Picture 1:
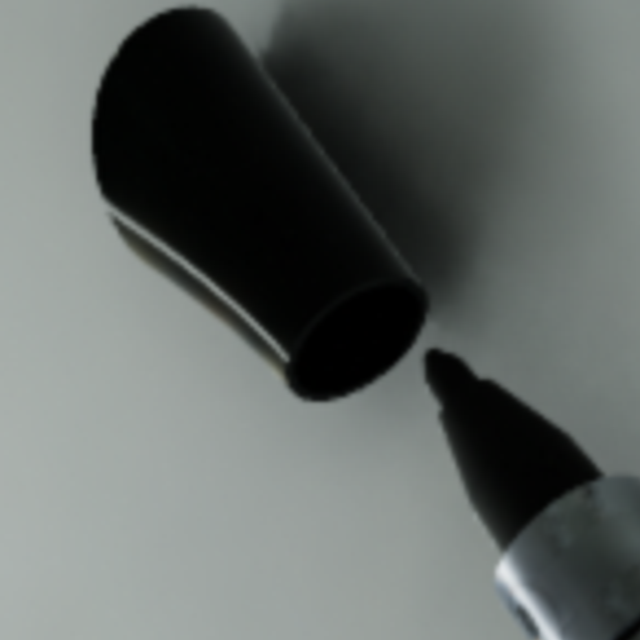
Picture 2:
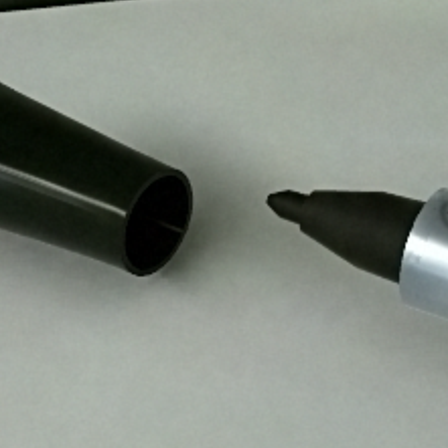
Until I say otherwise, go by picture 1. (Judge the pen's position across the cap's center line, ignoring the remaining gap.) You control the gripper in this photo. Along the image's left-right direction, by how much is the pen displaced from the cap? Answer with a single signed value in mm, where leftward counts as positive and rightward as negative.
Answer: -4.3 mm
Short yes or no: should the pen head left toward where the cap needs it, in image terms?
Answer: Yes
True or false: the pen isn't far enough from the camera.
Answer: True
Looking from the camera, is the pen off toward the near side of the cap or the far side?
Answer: Near side
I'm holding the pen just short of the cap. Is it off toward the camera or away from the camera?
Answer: It's off toward the camera.
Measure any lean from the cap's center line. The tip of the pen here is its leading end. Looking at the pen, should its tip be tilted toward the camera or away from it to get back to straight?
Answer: toward
